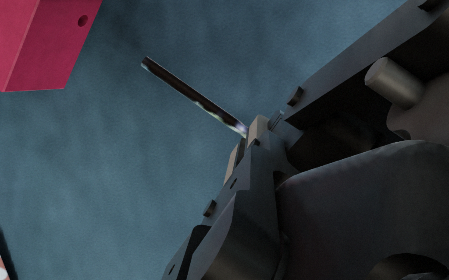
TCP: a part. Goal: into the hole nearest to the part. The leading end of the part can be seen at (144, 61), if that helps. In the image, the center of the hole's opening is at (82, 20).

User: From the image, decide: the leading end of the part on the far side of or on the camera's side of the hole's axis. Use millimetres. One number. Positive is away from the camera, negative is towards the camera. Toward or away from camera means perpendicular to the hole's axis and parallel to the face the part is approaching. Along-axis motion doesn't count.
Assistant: 3.3

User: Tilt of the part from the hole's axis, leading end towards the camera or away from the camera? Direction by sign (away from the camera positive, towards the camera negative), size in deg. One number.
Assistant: -11.2

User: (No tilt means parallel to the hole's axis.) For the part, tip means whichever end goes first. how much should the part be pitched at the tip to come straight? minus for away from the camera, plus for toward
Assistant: -11.2°

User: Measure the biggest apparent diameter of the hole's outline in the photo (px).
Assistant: 13 px

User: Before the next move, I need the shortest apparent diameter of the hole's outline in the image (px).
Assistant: 8 px

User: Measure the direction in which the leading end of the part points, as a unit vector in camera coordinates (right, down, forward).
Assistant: [-0.82, -0.57, 0.04]

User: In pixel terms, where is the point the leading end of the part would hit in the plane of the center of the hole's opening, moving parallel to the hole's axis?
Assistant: (88, 22)
